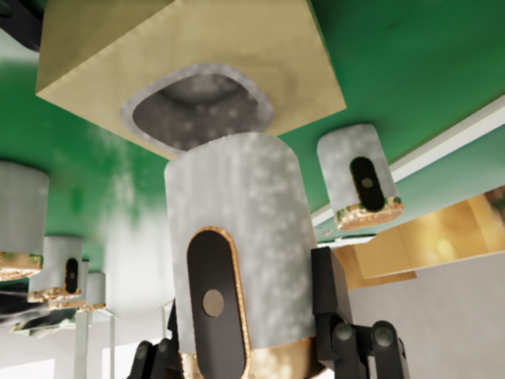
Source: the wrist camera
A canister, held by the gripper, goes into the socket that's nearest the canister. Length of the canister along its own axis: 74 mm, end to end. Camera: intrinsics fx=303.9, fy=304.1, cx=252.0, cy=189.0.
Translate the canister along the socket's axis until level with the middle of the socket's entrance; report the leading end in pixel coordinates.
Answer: (226, 117)
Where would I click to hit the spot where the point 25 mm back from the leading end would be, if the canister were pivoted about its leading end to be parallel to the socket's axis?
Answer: (242, 221)
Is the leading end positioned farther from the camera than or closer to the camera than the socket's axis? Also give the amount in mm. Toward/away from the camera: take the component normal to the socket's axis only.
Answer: 0.5 mm farther
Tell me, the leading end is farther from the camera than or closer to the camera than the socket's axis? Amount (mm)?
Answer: 0.5 mm farther
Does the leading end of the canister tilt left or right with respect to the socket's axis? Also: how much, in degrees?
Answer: 0 degrees
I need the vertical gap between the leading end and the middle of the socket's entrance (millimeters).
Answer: 22.1
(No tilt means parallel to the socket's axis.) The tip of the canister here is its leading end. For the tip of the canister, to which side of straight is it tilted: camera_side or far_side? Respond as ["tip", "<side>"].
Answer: ["tip", "camera_side"]
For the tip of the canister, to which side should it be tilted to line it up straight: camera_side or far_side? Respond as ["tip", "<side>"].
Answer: ["tip", "far_side"]
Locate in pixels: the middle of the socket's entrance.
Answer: (201, 119)
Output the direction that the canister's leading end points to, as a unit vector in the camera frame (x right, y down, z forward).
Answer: [-0.16, -0.94, 0.29]
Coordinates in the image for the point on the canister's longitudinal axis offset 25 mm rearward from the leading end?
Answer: (242, 222)
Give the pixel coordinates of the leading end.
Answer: (233, 163)
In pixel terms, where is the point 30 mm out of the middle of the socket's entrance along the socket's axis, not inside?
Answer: (209, 183)
